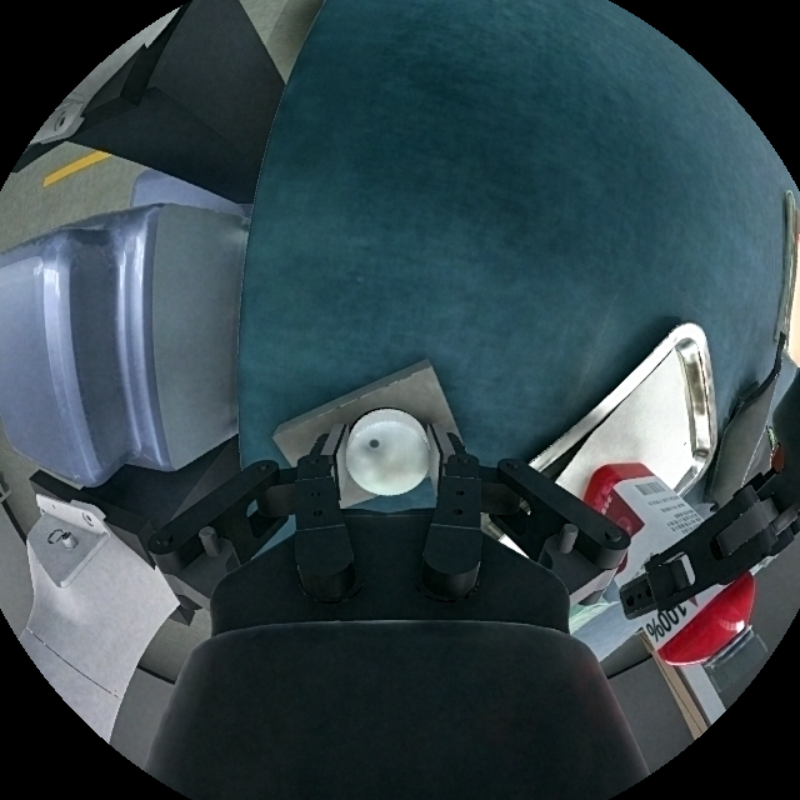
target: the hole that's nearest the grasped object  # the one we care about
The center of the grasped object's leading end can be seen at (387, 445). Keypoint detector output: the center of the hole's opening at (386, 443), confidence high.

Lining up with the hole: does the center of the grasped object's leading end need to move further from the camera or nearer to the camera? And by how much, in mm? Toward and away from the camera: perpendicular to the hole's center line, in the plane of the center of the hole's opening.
0 mm
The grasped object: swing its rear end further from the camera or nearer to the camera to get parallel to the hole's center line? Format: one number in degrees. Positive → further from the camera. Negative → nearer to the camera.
+4.6
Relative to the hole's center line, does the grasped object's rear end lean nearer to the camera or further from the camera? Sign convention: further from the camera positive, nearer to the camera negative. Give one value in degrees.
-4.6
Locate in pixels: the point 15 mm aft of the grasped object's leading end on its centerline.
(388, 459)
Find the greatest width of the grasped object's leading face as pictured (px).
78 px
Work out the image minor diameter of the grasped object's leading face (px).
70 px
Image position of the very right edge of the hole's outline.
(425, 441)
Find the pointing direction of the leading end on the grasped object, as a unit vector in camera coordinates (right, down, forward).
[-0.05, -0.30, 0.95]
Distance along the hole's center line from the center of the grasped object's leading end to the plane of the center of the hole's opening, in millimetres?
3 mm
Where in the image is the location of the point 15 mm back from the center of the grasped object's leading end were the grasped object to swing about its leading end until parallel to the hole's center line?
(388, 461)
